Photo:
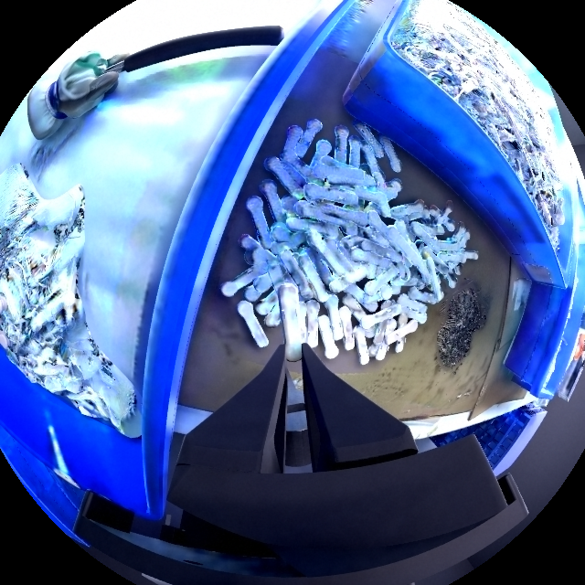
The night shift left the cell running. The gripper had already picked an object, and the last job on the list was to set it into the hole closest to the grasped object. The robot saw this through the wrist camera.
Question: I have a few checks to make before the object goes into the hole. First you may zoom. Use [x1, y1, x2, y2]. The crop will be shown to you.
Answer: [220, 250, 400, 430]
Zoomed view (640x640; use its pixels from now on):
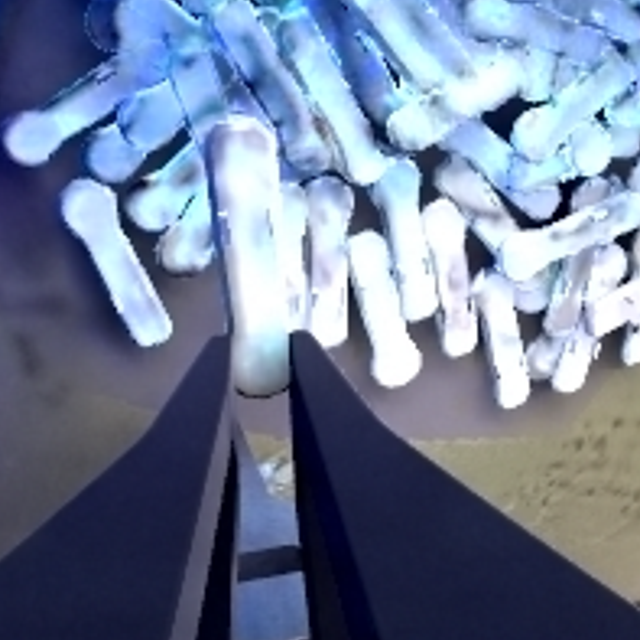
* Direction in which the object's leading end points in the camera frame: [0.10, 0.98, 0.20]
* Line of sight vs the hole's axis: 49°
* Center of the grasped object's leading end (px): (265, 397)
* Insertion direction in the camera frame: [0.09, 0.97, 0.21]
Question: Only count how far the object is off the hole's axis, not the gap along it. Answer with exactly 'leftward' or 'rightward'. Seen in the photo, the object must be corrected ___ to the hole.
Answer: leftward
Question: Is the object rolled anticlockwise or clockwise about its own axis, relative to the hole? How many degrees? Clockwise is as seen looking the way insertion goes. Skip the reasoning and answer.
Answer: 2° clockwise
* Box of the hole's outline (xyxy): [205, 543, 307, 586]
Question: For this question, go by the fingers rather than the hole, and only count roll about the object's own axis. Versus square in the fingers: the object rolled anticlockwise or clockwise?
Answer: Anticlockwise
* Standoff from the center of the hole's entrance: 32.1 mm
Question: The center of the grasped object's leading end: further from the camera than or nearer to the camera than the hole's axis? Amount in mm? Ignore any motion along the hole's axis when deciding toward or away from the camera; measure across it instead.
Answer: 0.5 mm further
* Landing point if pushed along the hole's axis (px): (281, 560)
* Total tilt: 1°
